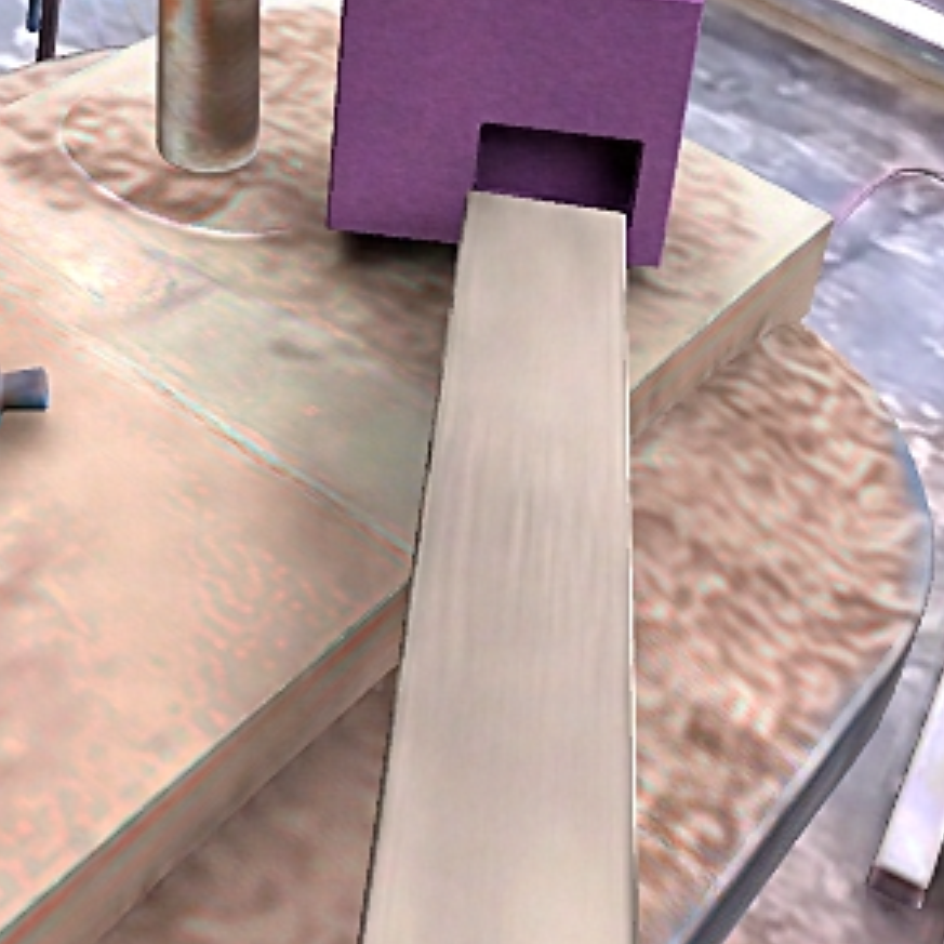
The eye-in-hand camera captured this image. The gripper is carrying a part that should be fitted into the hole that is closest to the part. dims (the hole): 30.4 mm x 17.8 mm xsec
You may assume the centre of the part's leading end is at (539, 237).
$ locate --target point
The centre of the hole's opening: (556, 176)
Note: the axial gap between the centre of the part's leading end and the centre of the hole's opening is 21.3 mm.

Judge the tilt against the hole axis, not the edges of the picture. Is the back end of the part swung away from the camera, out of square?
Yes

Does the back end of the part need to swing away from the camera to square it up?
No

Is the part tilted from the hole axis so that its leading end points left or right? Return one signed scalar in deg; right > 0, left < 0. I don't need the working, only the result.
0

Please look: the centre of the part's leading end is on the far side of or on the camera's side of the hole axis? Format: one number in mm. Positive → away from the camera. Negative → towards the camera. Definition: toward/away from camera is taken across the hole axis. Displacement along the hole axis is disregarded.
3

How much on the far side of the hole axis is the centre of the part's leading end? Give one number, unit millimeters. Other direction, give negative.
3

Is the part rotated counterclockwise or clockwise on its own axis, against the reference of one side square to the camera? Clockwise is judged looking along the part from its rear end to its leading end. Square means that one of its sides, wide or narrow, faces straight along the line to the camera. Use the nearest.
clockwise

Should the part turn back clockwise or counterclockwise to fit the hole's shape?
counterclockwise

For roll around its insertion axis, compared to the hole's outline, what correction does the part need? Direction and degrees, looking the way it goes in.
Counterclockwise 2°
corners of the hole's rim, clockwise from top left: (479, 121), (644, 141), (630, 229), (469, 209)
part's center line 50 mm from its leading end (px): (528, 407)
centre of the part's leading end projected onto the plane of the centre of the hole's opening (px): (542, 189)
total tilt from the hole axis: 6°
